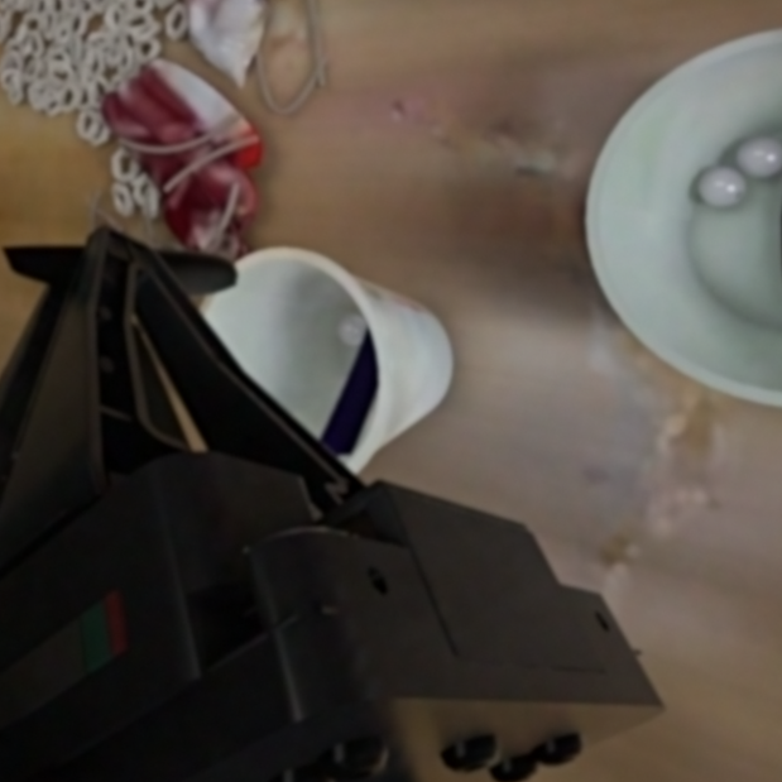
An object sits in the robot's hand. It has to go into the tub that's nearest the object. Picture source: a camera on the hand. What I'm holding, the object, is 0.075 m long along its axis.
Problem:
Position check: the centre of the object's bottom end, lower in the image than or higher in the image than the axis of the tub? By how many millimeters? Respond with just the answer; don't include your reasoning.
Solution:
26.0 mm higher
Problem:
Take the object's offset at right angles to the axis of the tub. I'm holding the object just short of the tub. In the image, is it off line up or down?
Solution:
up
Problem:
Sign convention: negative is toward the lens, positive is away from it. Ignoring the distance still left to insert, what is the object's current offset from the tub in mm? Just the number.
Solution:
-13.1
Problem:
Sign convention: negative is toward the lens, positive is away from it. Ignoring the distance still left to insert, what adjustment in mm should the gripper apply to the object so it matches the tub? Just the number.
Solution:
13.1
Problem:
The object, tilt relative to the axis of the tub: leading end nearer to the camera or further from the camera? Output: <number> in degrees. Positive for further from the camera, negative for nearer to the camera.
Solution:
+6
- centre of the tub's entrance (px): [279, 369]
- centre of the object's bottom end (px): [230, 277]
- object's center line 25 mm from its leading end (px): [171, 273]
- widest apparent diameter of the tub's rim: 229 px
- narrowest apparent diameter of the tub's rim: 182 px
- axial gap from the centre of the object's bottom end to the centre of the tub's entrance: 38.0 mm
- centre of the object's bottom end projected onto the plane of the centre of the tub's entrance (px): [311, 281]
